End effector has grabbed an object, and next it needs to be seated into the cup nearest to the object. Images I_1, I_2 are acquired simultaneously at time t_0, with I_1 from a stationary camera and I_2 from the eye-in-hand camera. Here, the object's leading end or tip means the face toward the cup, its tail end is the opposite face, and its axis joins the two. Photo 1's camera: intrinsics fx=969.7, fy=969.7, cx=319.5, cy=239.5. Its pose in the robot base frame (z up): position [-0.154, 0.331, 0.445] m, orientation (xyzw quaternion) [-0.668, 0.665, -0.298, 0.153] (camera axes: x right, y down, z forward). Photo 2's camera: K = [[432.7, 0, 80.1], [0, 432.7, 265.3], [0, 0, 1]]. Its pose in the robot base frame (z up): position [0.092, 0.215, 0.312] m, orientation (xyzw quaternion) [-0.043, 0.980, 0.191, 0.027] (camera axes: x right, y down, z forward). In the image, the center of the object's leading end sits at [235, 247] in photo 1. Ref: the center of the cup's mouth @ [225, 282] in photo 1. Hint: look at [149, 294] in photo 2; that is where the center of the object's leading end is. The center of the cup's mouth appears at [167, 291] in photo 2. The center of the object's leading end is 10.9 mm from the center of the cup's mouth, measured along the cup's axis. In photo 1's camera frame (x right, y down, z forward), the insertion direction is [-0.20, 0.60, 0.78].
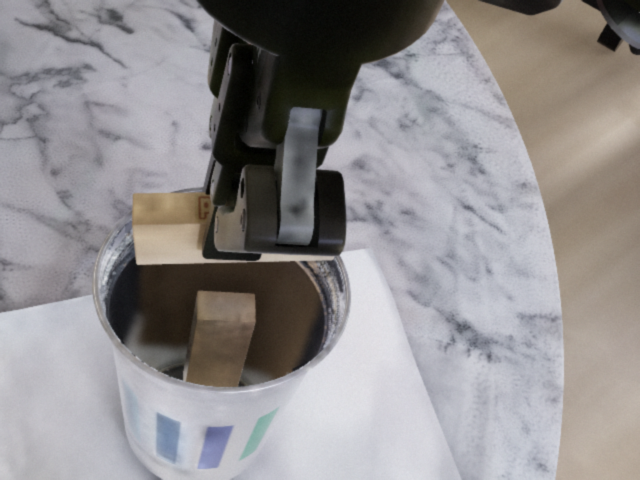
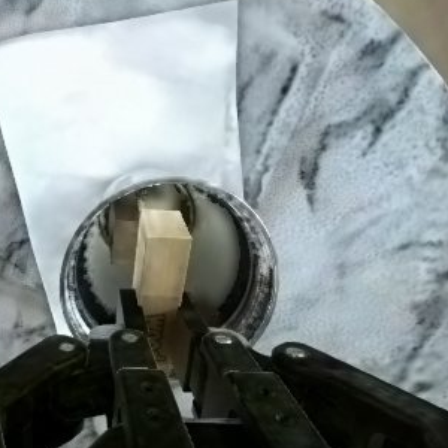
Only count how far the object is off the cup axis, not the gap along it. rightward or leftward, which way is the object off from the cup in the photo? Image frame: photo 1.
rightward

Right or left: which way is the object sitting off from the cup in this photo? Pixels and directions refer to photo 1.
right

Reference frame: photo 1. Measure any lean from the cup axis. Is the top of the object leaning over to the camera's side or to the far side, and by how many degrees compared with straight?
To the camera's side, 2.9 degrees.

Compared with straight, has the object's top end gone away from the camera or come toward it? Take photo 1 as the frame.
Toward

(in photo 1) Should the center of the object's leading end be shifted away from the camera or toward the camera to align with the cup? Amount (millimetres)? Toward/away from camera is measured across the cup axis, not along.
Toward, 9.5 mm

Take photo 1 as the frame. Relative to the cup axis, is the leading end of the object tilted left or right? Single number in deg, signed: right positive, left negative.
5.7

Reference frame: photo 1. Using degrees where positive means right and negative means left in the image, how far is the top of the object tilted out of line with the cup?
-5.7°

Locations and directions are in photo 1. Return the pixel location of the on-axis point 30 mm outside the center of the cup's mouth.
[235, 235]

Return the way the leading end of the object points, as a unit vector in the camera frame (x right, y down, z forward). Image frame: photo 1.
[-0.09, 0.58, 0.81]

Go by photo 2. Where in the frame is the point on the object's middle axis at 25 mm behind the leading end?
[156, 331]

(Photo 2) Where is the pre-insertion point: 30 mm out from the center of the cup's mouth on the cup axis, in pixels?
[177, 325]

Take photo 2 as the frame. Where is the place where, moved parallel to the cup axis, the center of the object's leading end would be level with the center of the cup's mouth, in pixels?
[147, 283]

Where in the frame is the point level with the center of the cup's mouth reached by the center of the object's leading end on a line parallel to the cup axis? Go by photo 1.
[231, 263]
